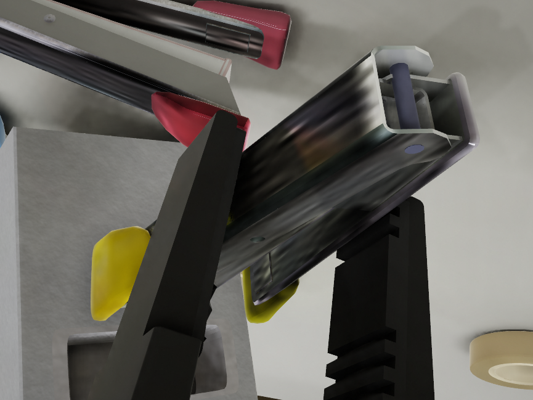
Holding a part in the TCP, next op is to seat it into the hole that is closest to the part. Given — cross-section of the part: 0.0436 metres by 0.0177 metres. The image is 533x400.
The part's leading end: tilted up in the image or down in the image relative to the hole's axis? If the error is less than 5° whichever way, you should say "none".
none
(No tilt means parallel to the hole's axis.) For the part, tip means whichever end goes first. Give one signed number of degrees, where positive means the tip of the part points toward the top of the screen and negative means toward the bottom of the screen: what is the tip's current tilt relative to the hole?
-4
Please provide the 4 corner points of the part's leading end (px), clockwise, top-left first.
(91, 243), (260, 258), (265, 327), (88, 321)
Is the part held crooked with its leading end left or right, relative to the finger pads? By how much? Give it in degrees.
0°
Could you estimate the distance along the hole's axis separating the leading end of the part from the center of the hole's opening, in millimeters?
31.6 mm
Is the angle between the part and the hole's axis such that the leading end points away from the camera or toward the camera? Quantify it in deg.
Away, 3°
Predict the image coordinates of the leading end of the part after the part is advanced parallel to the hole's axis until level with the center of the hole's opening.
(131, 313)
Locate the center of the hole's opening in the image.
(151, 364)
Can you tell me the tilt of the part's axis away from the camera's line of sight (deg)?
26°
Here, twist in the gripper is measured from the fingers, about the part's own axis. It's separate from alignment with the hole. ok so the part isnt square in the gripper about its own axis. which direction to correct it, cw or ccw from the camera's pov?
cw
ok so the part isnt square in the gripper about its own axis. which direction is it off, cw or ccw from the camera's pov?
ccw
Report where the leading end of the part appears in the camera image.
(181, 286)
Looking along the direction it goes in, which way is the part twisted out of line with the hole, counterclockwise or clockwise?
It's twisted 7° clockwise out of line.
